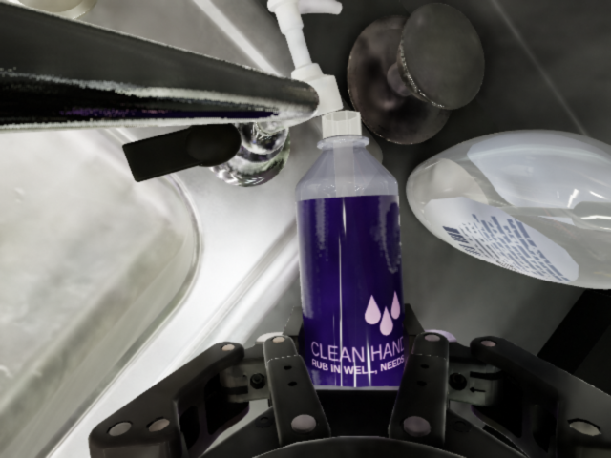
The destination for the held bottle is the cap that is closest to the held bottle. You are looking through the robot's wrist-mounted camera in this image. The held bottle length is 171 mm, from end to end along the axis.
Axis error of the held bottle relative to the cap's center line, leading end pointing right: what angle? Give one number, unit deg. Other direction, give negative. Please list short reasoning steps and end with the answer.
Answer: Leading end at (341, 116)
50 mm back along its center line: (347, 224)
If it were straight, that would be at (368, 216)
The difference has a component of 22.2 px left
At about 2.09 px/mm, that's 22.2 / 2.09 = 10.6 mm
Its tail end leans asin(10.6 / 50) = 12° that way, so its leading end points right
Answer: 12
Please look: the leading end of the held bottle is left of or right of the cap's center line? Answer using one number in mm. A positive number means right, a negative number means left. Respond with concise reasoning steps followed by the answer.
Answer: Leading end at (341, 116), cap at (318, 116)
Gap along the axis ≈ 3.2 mm
Pushed straight in, it lands at (339, 109)
Its miss has a component of 22.6 px right
Scale that way ≈ 2.2 px/mm
Offset = 22.6 / 2.2 = 10.3 mm
Answer: 10.3
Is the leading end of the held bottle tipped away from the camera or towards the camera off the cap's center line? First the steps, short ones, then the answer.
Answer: If it were straight, the held bottle would be seen about 90° from end-on
It's seen about 75° from end-on
Its tail end leans 90 - 75 = 15° towards the camera, so its leading end points away from the camera
Answer: Away
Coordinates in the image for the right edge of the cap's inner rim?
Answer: (339, 109)
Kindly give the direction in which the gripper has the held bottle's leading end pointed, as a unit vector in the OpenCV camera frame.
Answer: [-0.06, -1.00, -0.03]
